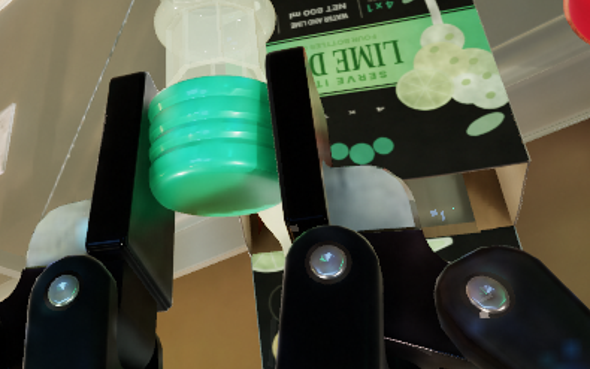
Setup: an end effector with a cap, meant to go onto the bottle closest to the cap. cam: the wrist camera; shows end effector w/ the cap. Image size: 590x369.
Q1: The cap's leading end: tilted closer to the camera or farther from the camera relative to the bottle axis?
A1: closer
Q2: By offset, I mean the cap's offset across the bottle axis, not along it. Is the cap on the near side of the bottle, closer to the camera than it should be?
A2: Yes
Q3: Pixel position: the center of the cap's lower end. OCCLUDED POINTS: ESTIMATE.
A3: [216, 105]
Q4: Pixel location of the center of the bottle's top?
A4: [218, 87]
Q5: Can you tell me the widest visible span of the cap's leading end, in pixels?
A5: 138 px
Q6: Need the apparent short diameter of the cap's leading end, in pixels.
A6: 61 px
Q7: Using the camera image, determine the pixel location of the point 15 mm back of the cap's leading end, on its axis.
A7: [221, 182]
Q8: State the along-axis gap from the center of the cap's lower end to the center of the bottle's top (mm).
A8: 7 mm
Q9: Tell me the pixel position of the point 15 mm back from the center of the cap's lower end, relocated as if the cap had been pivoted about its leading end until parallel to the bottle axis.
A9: [220, 178]
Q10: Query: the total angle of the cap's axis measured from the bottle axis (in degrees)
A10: 6.6 deg
